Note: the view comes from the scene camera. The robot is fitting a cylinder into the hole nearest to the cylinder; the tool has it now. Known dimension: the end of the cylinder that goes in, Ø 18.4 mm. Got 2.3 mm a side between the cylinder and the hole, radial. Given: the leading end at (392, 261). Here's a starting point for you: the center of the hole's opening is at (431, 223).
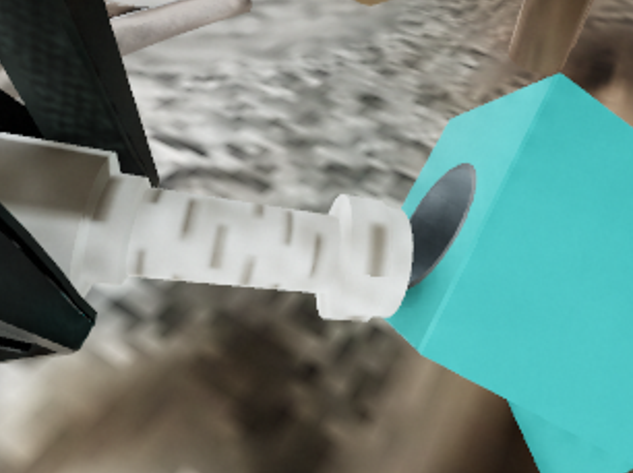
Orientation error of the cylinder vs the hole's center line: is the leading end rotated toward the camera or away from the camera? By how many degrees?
away, 7 deg
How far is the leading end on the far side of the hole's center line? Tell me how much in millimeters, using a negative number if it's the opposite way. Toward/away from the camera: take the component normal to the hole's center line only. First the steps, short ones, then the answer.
Leading end at (392, 261), hole at (431, 223)
Gap along the axis ≈ 5.0 mm
Pushed straight in, it lands at (418, 276)
Its miss has a component of 14.4 px toward the camera
Scale that way ≈ 2.08 px/mm
Offset = 14.4 / 2.08 = 6.9 mm
Final answer: -6.9
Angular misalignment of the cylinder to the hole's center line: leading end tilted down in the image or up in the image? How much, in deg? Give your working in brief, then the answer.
Leading end at (392, 261)
30 mm back along its center line: (189, 236)
If it were straight, that would be at (221, 164)
The difference has a component of 75.6 px down in the image
At about 7.36 px/mm, that's 75.6 / 7.36 = 10.3 mm
Its rear end leans asin(10.3 / 30) = 20° that way, so its leading end points up in the image
Final answer: up, 20 deg
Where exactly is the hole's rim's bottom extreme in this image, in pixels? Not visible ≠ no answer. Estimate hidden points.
(398, 281)
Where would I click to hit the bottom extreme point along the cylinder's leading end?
(382, 314)
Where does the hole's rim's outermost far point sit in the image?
(413, 216)
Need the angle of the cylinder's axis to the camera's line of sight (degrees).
68 deg
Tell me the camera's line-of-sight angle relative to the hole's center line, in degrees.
70 deg
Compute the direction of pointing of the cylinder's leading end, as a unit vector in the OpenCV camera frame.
[0.91, 0.19, 0.37]
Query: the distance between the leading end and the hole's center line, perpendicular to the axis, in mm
11.2 mm
